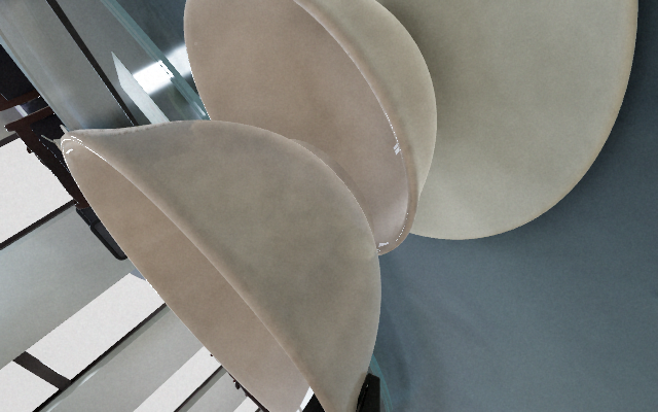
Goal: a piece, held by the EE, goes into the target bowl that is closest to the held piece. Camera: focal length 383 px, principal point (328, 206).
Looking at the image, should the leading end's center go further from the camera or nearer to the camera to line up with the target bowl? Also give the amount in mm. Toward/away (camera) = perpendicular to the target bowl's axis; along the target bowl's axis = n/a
further, 1.0 mm

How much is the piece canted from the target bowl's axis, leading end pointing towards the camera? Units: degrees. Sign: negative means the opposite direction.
-5

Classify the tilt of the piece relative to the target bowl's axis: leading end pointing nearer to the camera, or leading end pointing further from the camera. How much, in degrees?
further, 5°

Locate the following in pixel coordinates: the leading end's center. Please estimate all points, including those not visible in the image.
(317, 200)

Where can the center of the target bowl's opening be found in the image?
(284, 139)

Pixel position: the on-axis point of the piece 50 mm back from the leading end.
(206, 295)

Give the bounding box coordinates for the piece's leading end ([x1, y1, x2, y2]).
[268, 137, 374, 255]

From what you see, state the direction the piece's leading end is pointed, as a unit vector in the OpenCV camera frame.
[0.64, -0.57, 0.51]

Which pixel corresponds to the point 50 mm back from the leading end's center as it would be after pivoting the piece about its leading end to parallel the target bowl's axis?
(205, 297)

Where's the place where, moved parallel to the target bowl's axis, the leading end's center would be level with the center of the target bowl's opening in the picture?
(327, 191)

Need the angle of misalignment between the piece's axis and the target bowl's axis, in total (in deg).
5°
